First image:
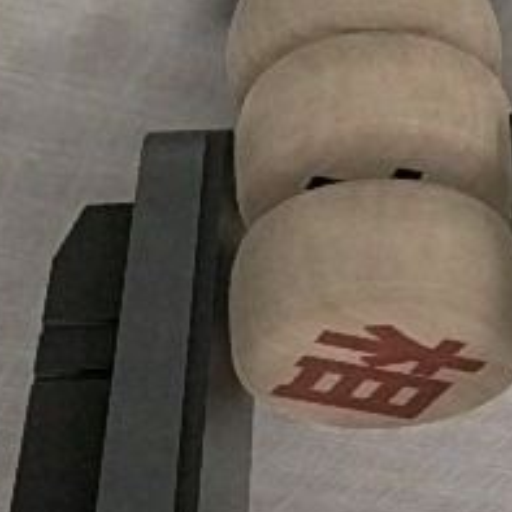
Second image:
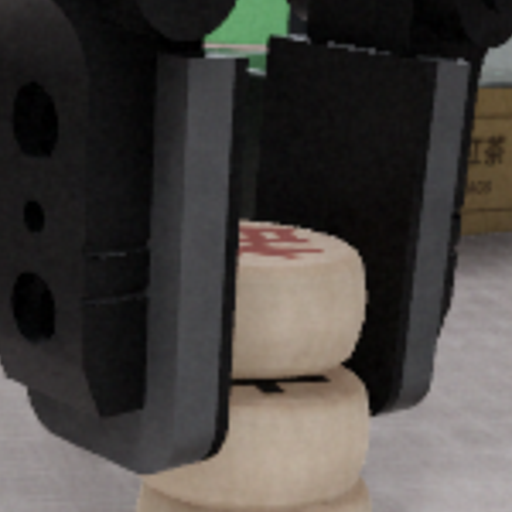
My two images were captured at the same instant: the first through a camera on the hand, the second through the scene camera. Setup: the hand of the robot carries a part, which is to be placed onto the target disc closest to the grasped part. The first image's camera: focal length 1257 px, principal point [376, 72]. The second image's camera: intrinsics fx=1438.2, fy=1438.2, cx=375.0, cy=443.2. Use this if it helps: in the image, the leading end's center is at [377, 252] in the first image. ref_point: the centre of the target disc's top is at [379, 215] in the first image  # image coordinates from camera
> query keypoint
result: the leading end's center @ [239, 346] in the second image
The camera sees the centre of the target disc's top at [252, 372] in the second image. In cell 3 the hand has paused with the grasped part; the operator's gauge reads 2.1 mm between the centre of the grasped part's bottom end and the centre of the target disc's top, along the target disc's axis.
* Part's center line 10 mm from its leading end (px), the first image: [381, 362]
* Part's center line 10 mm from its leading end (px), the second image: [245, 249]
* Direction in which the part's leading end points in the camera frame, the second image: [-0.09, 0.94, 0.34]
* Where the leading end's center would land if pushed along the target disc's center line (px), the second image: [238, 366]
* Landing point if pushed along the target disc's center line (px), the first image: [376, 231]
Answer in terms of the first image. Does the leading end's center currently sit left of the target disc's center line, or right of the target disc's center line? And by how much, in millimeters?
Left, 0.4 mm
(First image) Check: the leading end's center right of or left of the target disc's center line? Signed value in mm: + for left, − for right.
0.4
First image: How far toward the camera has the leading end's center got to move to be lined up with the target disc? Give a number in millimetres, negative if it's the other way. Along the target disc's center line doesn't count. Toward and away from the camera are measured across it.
2.5
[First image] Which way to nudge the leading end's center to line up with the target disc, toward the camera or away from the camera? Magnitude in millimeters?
Toward, 2.5 mm
